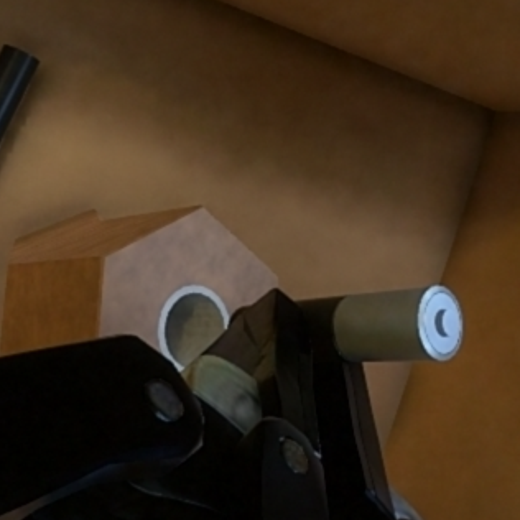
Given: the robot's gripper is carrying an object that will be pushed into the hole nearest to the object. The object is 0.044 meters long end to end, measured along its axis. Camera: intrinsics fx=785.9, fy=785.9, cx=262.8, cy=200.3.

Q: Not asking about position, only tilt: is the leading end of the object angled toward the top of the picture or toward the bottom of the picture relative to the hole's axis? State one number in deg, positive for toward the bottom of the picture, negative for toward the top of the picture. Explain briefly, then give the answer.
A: Leading end at (246, 334)
30 mm back along its center line: (374, 328)
If it were straight, that would be at (373, 340)
The difference has a component of 12.5 px toward the top of the picture
At about 6.62 px/mm, that's 12.5 / 6.62 = 1.9 mm
Its tail end leans asin(1.9 / 30) = 4° that way, so its leading end points toward the bottom of the picture
Answer: +4

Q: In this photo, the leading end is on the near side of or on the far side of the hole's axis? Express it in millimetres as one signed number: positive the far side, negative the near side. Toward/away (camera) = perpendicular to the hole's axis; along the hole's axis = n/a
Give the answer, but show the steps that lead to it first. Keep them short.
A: Leading end at (246, 334), hole at (195, 330)
Gap along the axis ≈ 23.5 mm
Pushed straight in, it lands at (172, 331)
Its miss has a component of 23.5 px to the near side
Scale that way ≈ 3.96 px/mm
Offset = 23.5 / 3.96 = 5.9 mm
Answer: -5.9

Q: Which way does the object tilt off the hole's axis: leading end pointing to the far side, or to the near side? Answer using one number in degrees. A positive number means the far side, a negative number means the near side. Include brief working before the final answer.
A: If it were straight, the object would be seen about 40° from end-on
It's seen about 41° from end-on
Its tail end leans 41 - 40 = 1° to the far side, so its leading end points to the near side
Answer: -1
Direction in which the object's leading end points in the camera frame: [-0.67, 0.16, 0.73]
